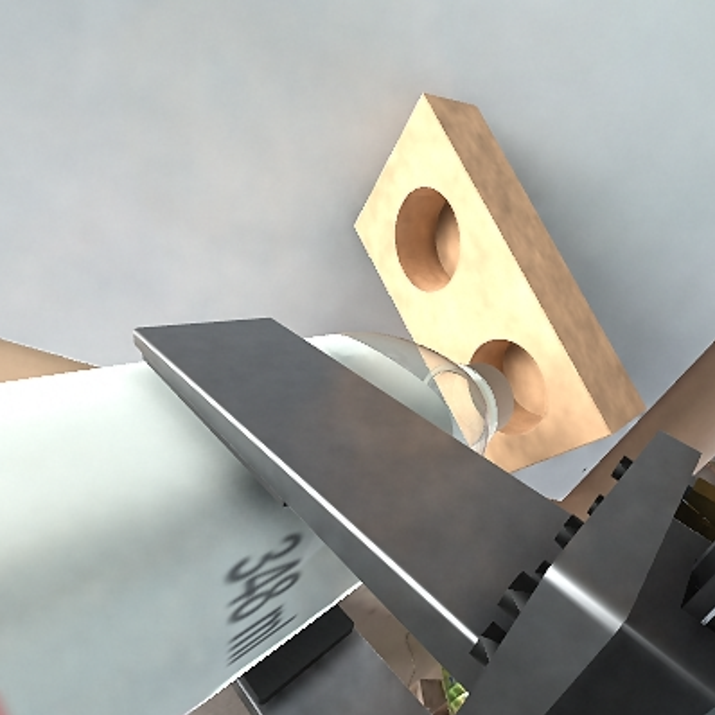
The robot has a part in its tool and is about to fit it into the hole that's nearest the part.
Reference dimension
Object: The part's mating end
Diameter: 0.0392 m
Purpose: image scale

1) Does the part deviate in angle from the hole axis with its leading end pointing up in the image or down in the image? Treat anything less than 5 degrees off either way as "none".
none

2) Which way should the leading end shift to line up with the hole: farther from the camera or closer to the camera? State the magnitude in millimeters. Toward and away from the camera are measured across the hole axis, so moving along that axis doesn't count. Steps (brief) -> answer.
Leading end at [482, 398], hole at [504, 388]
Gap along the axis ≈ 6.0 mm
Pushed straight in, it lands at [490, 394]
Its miss has a component of 14.7 px farther from the camera
Scale that way ≈ 1.6 px/mm
Offset = 14.7 / 1.6 = 9.2 mm
Answer: 9.2 mm closer

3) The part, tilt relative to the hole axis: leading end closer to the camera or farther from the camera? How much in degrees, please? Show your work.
If it were straight, the part would be seen about 46° from end-on
It's seen about 35° from end-on
Its back end leans 46 - 35 = 11° closer to the camera, so its leading end points farther from the camera
Answer: 11 degrees farther

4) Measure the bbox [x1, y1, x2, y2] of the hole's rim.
[467, 338, 546, 435]

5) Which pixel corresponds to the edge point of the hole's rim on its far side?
[472, 402]

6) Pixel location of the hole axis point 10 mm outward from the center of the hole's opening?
[489, 395]
